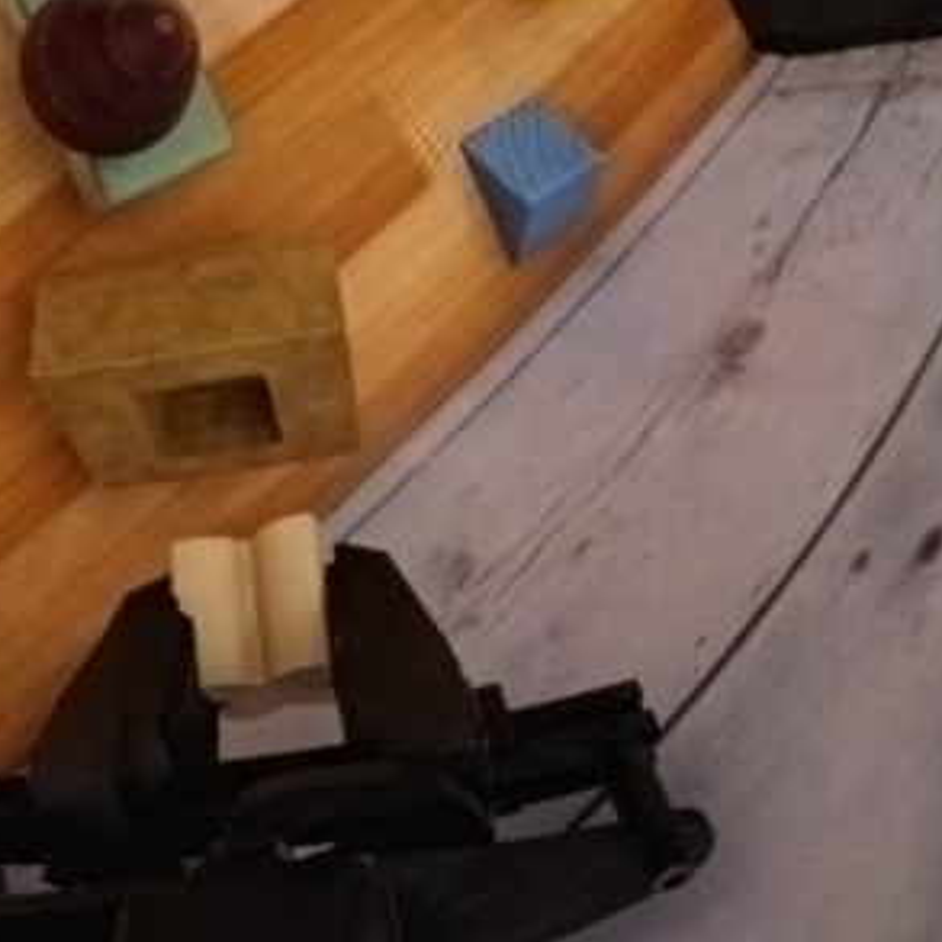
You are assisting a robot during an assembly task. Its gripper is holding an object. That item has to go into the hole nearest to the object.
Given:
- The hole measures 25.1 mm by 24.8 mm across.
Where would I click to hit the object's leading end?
[260, 554]
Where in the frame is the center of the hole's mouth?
[210, 419]
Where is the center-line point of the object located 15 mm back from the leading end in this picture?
[269, 636]
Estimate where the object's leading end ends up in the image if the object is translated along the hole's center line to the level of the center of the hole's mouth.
[246, 405]
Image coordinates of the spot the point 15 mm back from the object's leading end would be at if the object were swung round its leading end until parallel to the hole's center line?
[268, 636]
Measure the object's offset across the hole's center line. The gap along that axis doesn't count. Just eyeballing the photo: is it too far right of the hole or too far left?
It's too far right.
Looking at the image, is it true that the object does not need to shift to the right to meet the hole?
Yes
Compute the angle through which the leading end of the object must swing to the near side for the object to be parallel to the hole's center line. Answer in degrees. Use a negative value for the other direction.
0
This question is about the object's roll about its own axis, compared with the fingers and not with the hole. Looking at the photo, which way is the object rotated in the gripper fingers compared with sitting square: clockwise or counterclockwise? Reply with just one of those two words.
counterclockwise
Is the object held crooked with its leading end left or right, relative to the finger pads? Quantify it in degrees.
0°
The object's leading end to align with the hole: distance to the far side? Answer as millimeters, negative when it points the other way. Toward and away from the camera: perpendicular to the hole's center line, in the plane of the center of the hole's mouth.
4.1
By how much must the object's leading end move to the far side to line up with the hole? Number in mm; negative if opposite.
4.1
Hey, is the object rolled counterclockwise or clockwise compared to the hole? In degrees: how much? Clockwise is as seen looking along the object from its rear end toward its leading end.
9° counterclockwise
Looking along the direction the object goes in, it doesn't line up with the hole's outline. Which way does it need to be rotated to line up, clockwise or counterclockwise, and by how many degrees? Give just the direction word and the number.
clockwise 9
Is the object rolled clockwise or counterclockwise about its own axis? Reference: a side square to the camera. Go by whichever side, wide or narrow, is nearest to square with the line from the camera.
Counterclockwise
